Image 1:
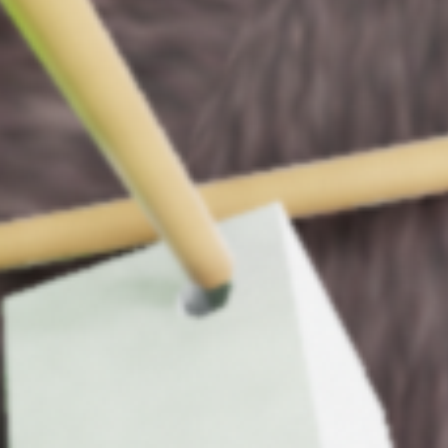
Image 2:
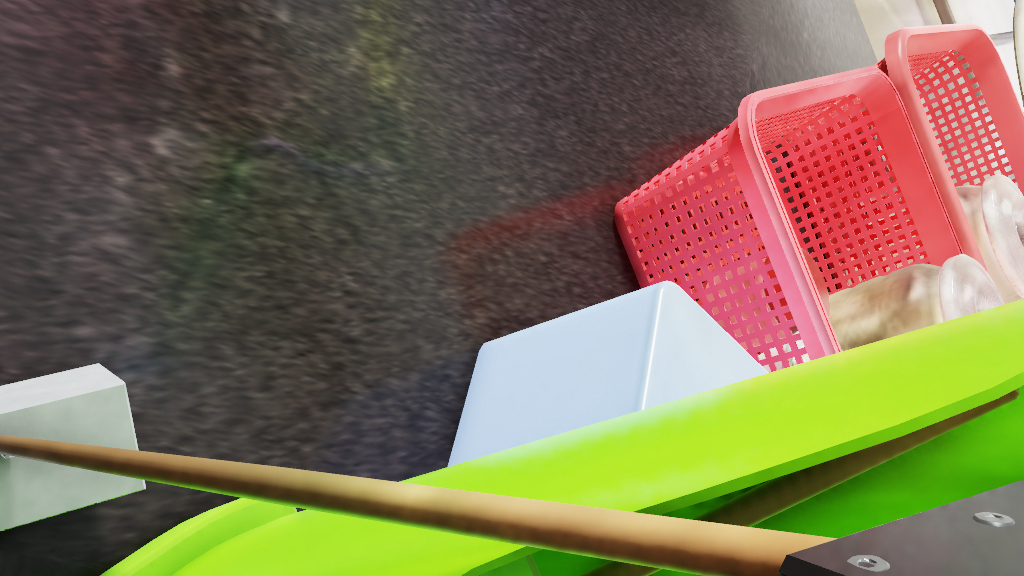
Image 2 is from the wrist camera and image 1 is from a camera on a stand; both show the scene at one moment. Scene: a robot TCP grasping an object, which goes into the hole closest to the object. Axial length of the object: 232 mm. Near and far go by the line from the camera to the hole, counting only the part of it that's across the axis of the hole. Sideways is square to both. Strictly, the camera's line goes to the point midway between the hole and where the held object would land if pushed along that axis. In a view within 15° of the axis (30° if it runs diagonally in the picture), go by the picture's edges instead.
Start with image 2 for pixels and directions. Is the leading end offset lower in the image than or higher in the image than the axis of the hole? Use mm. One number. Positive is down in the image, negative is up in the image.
-1.3
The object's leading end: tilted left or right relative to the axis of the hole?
left
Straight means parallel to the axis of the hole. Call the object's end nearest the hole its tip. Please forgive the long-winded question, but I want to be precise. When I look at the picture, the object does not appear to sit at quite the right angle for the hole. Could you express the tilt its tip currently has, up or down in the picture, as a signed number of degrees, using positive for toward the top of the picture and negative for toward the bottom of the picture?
-5°
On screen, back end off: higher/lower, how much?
Higher, 5°
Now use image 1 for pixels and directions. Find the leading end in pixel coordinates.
(211, 267)
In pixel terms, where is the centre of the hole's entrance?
(204, 294)
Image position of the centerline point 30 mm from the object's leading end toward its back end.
(114, 110)
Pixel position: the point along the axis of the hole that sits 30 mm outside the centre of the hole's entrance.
(75, 58)
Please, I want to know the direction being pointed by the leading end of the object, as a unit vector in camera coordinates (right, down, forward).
[0.21, 0.51, 0.83]
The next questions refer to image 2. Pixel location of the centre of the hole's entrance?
(9, 446)
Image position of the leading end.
(3, 444)
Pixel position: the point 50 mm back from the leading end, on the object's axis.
(119, 461)
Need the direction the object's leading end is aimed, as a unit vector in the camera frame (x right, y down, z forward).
[-0.77, 0.02, 0.64]
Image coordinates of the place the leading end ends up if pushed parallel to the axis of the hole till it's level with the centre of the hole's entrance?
(2, 442)
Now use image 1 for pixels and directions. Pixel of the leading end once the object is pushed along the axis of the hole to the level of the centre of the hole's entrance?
(217, 279)
